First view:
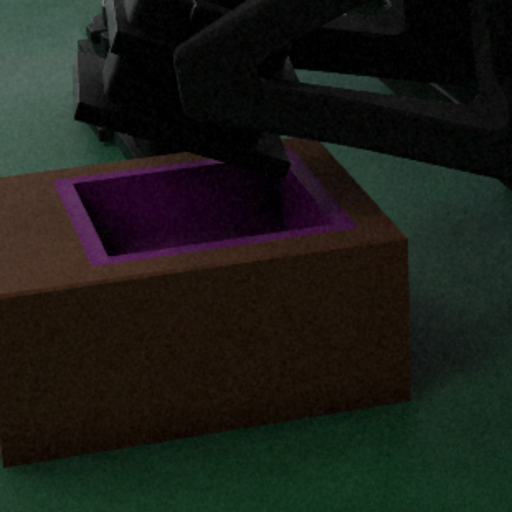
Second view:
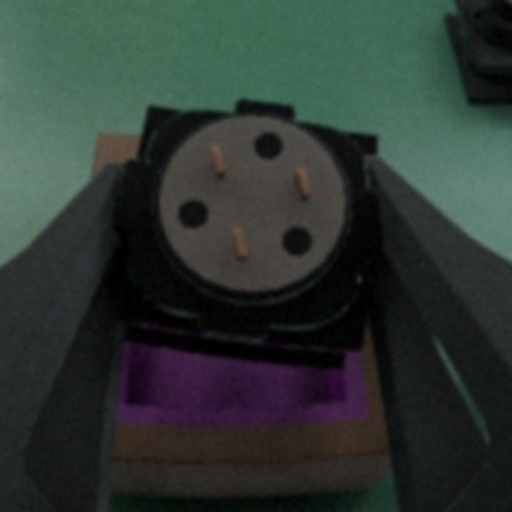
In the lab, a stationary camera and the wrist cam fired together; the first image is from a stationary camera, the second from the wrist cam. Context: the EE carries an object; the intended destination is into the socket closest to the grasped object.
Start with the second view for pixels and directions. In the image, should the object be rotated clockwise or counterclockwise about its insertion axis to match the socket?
counterclockwise

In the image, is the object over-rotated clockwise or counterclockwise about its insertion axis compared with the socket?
clockwise

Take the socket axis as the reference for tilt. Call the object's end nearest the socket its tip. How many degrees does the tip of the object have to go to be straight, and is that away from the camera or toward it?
22°, toward the camera

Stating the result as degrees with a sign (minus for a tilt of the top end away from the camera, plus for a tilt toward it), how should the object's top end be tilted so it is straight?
-22°

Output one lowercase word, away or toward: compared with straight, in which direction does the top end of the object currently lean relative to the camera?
toward

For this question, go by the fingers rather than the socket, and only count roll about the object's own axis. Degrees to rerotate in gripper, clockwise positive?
-9°

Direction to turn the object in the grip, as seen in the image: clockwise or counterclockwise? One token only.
counterclockwise

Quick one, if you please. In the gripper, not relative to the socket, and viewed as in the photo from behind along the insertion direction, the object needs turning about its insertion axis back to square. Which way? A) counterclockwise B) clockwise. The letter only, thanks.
A

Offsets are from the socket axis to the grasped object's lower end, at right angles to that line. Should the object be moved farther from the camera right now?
No

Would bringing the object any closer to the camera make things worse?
No

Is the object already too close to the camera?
No

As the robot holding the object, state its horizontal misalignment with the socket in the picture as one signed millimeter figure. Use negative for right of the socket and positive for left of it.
-2.5 mm
